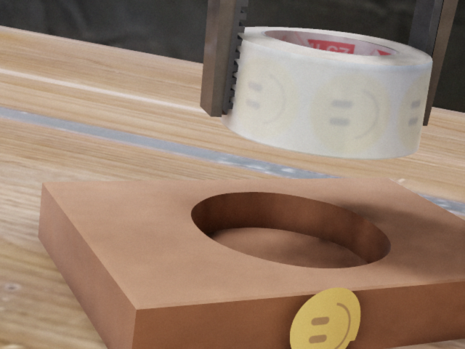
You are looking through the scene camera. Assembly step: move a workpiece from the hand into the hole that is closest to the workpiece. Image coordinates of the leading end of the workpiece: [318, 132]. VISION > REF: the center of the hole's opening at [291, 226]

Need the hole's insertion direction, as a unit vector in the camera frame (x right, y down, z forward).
[-0.14, 0.95, 0.29]
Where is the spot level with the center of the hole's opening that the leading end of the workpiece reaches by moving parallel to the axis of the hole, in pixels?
[301, 231]
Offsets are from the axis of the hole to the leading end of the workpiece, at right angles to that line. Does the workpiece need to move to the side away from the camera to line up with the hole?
Yes
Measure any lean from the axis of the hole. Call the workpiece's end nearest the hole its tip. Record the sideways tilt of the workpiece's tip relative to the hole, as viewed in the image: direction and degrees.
Right, 2°
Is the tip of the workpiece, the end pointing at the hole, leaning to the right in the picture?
Yes
